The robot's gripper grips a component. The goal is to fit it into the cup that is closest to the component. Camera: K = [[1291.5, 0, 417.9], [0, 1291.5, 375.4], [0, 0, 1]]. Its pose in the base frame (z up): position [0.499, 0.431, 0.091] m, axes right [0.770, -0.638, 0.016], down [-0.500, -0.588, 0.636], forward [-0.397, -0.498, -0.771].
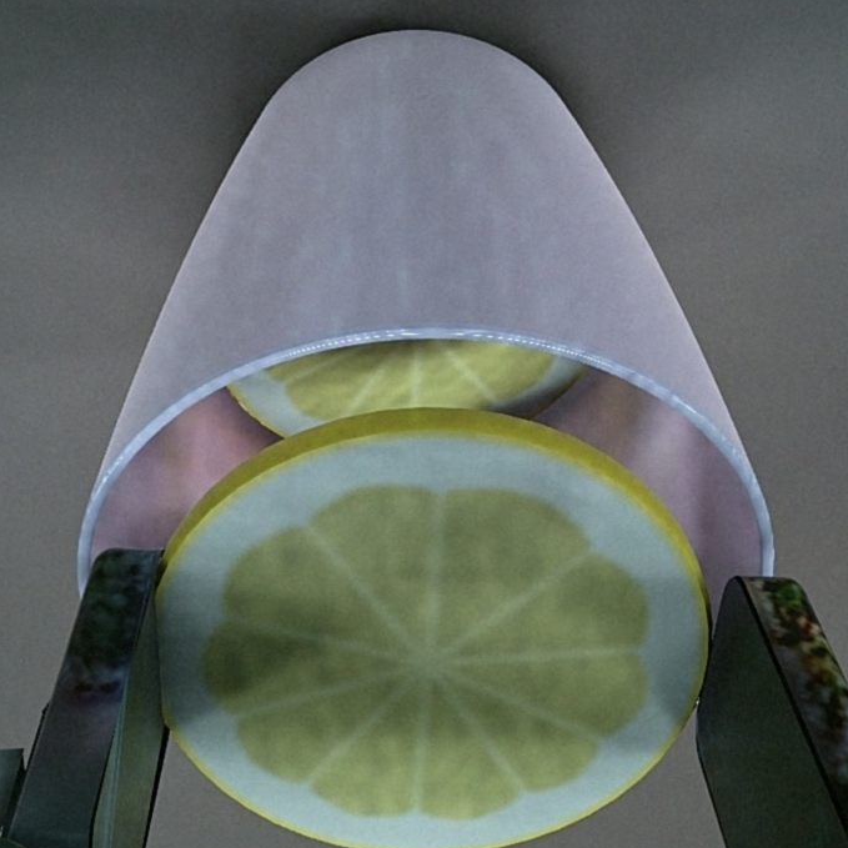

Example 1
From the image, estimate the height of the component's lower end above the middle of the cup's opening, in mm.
6.4 mm
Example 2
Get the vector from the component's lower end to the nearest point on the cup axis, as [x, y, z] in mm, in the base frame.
[-0.9, -1.1, 0.0]
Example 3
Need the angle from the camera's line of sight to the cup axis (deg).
49°
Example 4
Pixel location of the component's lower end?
[427, 640]
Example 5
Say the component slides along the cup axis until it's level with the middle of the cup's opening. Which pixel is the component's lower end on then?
[426, 593]
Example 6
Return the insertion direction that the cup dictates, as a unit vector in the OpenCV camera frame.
[-0.02, -0.64, 0.77]
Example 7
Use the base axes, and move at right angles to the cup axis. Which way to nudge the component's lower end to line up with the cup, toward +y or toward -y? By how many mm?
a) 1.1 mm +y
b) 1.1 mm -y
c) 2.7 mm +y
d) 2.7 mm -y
b
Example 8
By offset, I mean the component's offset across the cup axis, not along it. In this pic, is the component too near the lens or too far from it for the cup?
Too near
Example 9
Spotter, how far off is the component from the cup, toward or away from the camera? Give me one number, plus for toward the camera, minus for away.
+1.4 mm
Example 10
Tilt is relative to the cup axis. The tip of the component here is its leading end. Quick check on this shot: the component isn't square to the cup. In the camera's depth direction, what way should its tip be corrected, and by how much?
Toward the camera, 9°
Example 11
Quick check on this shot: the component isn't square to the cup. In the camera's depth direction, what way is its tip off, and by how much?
Away from the camera, 9°
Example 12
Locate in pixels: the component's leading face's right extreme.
[705, 633]
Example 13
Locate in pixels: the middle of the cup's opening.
[426, 602]
